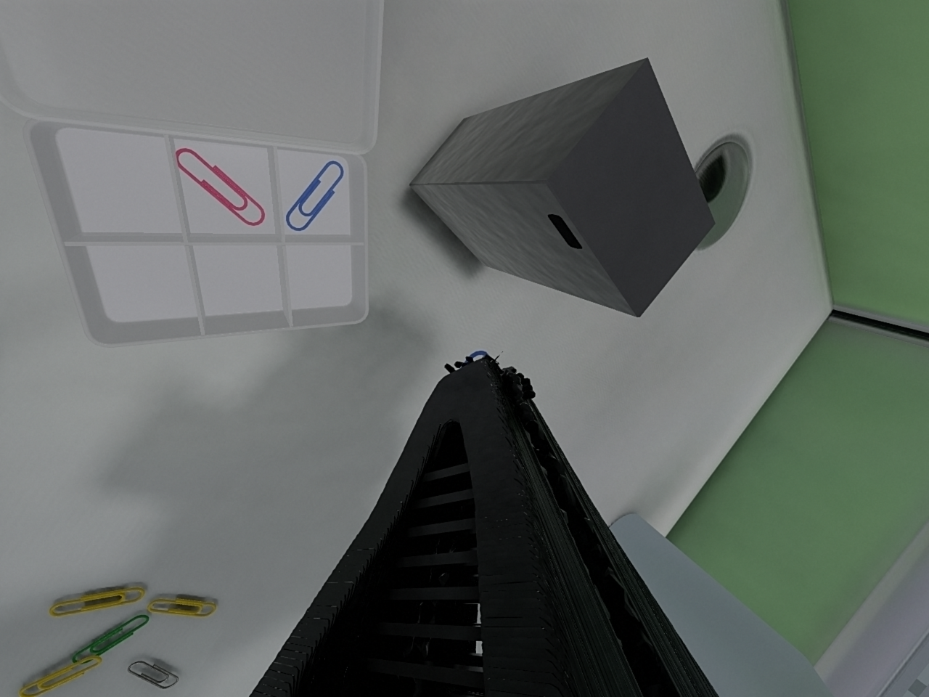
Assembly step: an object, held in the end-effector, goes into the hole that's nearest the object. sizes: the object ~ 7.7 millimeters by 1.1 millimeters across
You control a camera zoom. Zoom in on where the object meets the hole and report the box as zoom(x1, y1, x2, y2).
zoom(450, 160, 670, 380)
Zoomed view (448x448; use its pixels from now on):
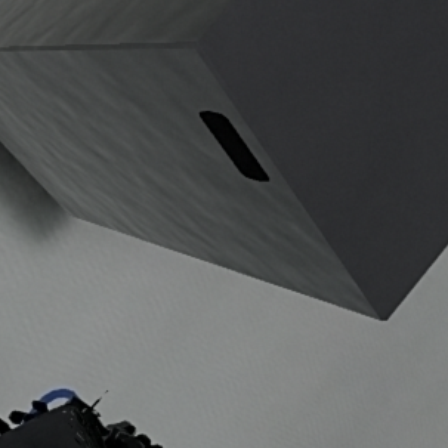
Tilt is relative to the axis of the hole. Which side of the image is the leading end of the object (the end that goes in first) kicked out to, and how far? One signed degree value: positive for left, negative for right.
4°
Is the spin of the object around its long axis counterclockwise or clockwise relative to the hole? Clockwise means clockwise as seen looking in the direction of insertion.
Clockwise
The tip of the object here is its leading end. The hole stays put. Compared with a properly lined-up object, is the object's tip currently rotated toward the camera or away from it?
The tip is rotated 4° toward the camera.
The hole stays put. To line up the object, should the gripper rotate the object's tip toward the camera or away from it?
Rotate the tip 4° away from the camera.
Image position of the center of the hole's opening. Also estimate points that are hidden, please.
[234, 147]
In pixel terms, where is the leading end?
[74, 391]
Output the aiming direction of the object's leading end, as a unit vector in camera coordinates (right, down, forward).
[0.57, -0.82, -0.05]
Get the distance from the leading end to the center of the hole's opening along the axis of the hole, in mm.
34.1
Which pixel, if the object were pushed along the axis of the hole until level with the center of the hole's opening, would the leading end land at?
[257, 166]
